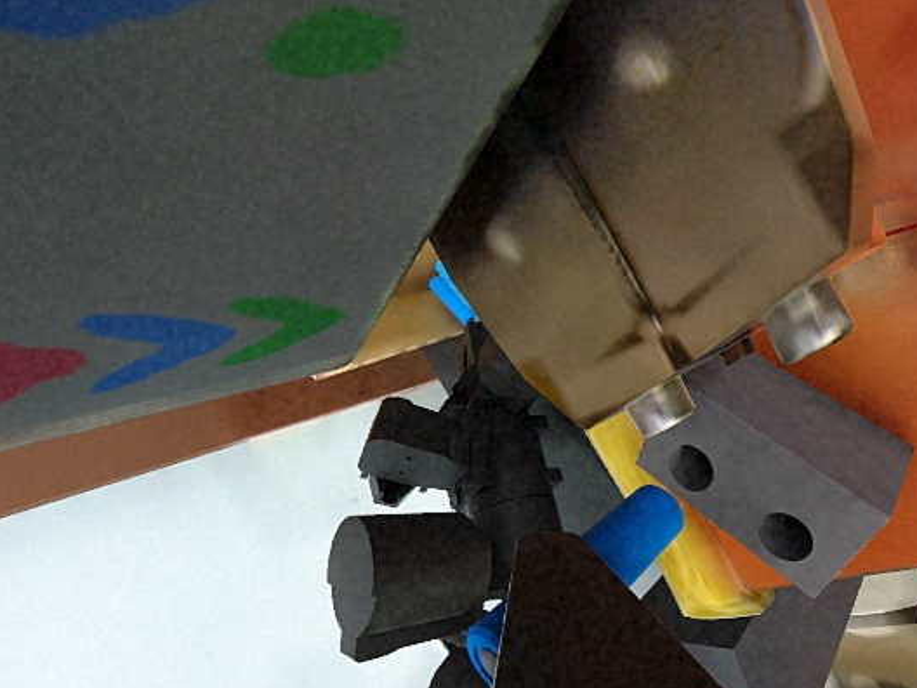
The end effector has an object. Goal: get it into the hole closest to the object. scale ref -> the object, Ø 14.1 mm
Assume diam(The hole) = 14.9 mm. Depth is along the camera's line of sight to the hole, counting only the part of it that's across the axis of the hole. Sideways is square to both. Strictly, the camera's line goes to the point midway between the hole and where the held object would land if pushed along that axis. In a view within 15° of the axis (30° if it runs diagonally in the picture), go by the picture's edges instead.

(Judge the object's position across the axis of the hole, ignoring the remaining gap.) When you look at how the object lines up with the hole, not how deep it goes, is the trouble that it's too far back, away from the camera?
No
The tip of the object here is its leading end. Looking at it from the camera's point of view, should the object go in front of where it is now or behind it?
behind
